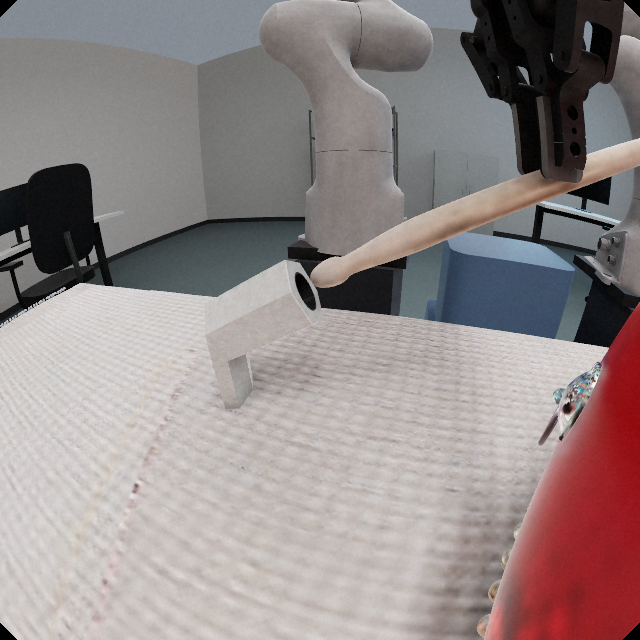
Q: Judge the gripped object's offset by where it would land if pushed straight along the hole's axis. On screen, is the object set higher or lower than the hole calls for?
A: higher
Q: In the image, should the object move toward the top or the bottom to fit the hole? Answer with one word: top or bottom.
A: bottom
